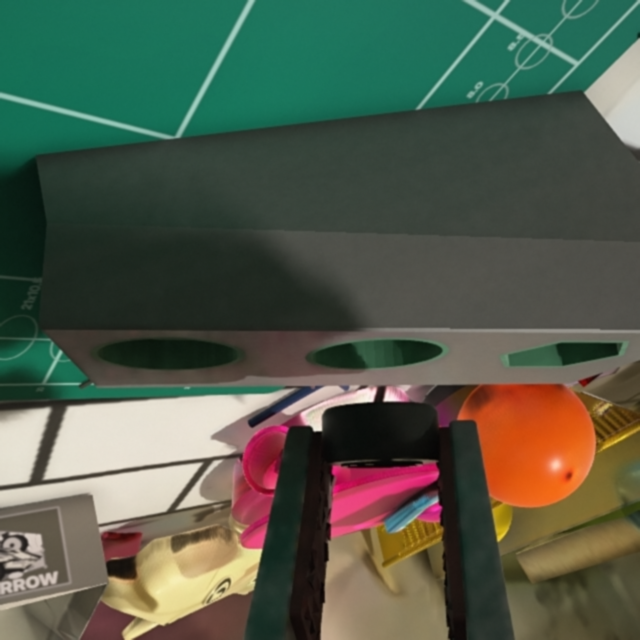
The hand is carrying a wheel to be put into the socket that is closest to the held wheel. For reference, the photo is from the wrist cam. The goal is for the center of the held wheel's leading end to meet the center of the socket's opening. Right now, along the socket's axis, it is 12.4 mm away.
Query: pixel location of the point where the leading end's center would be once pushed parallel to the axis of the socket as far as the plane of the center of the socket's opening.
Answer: (375, 352)
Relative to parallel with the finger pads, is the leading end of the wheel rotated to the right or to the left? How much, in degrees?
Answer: 0°
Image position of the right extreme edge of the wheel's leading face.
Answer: (437, 407)
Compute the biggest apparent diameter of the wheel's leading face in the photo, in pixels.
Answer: 116 px
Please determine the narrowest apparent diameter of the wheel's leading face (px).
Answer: 16 px
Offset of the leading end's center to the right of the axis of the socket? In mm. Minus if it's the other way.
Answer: -0.2
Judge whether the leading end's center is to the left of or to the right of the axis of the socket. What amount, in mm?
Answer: Left, 0.2 mm
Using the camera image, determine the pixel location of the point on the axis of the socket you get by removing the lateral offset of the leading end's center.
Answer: (380, 411)
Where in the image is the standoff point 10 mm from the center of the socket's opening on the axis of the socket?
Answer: (379, 400)
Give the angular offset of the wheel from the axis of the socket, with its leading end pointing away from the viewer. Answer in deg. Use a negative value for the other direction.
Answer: 0
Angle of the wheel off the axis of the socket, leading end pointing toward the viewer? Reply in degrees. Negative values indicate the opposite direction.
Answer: 0
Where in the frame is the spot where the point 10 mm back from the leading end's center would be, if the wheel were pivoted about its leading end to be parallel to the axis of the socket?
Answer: (382, 458)
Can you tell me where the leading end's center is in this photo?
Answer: (379, 409)
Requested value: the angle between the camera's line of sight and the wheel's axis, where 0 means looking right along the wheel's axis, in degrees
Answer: 82°
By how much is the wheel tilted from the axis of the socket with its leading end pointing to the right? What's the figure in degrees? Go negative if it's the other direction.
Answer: 1
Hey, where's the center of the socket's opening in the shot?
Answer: (376, 355)
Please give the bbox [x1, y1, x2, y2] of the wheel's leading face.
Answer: [321, 400, 437, 417]
